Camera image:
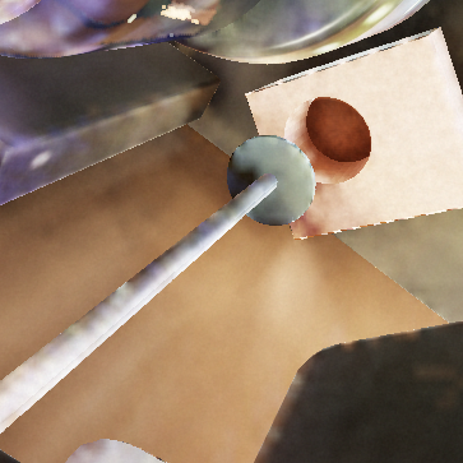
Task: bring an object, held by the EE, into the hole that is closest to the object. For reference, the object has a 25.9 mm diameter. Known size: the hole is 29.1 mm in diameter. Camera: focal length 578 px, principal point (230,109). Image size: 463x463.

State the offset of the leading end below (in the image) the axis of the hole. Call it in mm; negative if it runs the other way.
4.0
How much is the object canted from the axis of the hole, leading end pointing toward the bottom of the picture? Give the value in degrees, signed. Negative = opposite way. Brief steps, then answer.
Leading end at (271,179)
50 mm back along its center line: (188,248)
If it were straight, that would be at (189,250)
The difference has a component of 1.9 px toward the top of the picture
At about 4.61 px/mm, that's 1.9 / 4.61 = 0.4 mm
Its back end leans asin(0.4 / 50) = 0° that way
Final answer: 0
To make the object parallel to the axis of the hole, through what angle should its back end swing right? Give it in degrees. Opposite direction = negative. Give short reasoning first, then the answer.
Leading end at (271,179)
50 mm back along its center line: (188,248)
If it were straight, that would be at (189,250)
The difference has a component of 1.0 px left
At about 4.48 px/mm, that's 1.0 / 4.48 = 0.2 mm
Its back end leans asin(0.2 / 50) = 0° that way
Final answer: 0
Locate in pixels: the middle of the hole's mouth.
(326,141)
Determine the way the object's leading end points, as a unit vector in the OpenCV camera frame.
[0.40, -0.17, 0.90]
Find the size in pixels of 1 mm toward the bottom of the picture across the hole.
3.0
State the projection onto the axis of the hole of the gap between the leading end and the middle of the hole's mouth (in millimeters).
33.7
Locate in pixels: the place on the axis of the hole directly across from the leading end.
(296,168)
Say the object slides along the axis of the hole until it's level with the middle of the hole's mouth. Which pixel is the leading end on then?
(304,150)
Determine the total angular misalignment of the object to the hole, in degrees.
1
